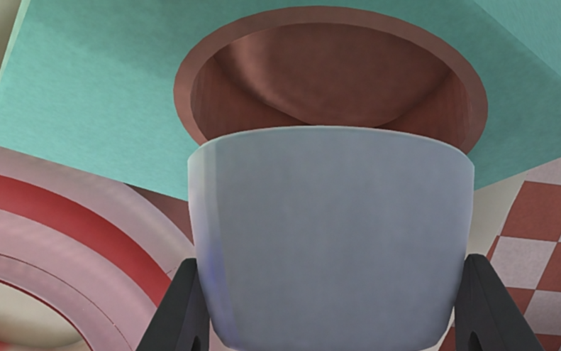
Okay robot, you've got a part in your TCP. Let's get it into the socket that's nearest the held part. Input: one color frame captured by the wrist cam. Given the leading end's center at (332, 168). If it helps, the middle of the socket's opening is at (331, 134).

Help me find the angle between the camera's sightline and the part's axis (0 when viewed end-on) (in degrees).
78 deg
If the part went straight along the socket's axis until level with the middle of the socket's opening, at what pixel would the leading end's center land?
(332, 132)
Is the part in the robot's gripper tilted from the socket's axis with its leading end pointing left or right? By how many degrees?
0 deg
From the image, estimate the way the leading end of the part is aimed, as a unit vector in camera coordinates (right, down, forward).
[0.01, -1.00, 0.09]
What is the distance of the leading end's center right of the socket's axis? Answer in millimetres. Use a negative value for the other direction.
0.2
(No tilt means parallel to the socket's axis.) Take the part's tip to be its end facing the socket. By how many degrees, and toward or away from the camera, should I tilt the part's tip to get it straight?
16 degrees, away from the camera.
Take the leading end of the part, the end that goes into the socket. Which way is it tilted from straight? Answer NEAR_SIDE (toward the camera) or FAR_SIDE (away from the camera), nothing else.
NEAR_SIDE
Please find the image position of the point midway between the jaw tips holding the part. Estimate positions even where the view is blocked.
(332, 266)
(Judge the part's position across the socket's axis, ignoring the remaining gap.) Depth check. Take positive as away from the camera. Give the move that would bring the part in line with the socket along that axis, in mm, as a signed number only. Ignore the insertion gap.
+0.7
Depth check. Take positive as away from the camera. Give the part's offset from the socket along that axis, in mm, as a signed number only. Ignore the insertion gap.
-0.7
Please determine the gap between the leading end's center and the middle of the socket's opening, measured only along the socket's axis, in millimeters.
9.4 mm
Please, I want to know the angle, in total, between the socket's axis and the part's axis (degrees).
16 deg
